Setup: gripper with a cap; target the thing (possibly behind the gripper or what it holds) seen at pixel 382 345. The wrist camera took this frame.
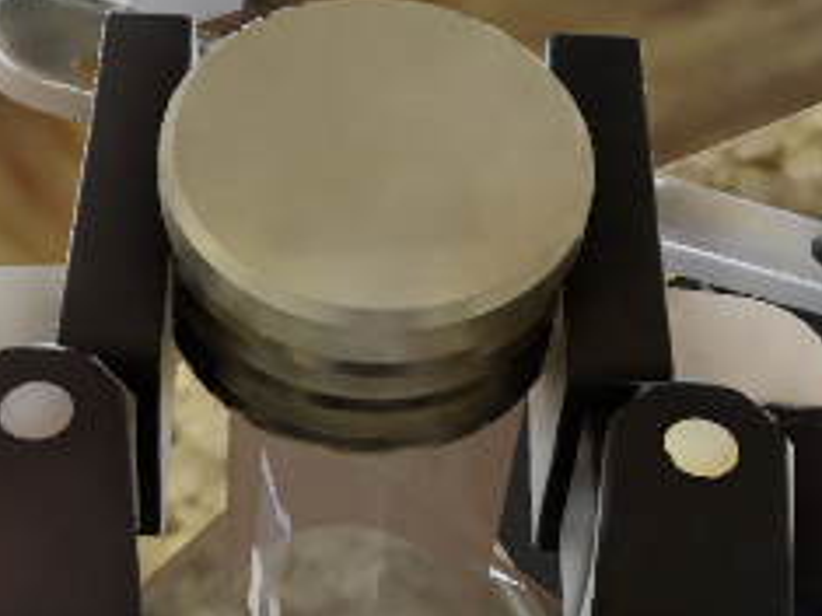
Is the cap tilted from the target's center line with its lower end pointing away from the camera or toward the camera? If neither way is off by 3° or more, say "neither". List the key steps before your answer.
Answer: If it were straight, the cap would be seen about 42° from end-on
It's seen about 37° from end-on
Its top leans 42 - 37 = 5° toward the camera, so its lower end points away from the camera
Final answer: away
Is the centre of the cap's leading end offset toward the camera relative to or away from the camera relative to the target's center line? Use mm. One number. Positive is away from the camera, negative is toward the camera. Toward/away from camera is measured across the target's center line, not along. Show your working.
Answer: Lower end at x=363, y=285, target at x=382, y=345
Gap along the axis ≈ 11.4 mm
Pushed straight on, it lands at x=353, y=378
Its miss has a component of 36.1 px toward the camera
Scale that way ≈ 9.47 px/mm
Offset = 36.1 / 9.47 = 3.8 mm
Final answer: -3.8
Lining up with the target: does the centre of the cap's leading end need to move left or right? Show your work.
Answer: Lower end at x=363, y=285, target at x=382, y=345
Gap along the axis ≈ 11.4 mm
Pushed straight on, it lands at x=353, y=378
Its miss has a component of 24.3 px left
Scale that way ≈ 12.21 px/mm
Offset = 24.3 / 12.21 = 2.0 mm
Final answer: right
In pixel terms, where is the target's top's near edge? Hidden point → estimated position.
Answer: x=368, y=468
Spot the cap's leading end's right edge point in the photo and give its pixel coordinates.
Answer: x=563, y=307
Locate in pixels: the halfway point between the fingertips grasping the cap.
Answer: x=368, y=113
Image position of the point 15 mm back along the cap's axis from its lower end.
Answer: x=376, y=160
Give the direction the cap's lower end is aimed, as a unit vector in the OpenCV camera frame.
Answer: [-0.06, 0.64, 0.77]
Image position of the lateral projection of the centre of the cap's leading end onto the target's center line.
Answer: x=393, y=251
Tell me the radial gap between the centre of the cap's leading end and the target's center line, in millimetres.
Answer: 4.3 mm
